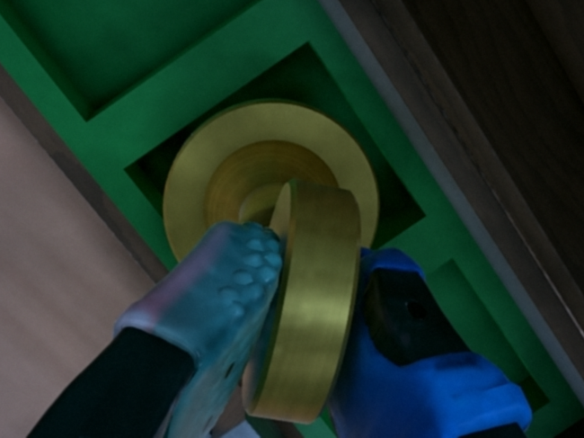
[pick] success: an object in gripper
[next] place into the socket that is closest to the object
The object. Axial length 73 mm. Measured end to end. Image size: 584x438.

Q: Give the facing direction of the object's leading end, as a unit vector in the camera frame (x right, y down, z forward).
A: [-0.13, -0.17, 0.98]
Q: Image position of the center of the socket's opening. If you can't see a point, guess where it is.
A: [280, 193]
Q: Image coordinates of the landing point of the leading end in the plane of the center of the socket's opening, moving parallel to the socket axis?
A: [270, 195]
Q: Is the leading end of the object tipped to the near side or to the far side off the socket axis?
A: Far side
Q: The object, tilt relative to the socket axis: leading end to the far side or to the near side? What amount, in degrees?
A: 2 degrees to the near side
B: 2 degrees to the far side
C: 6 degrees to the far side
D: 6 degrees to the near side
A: C
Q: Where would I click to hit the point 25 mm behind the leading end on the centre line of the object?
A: [279, 233]
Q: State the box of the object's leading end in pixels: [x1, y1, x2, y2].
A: [165, 98, 374, 303]
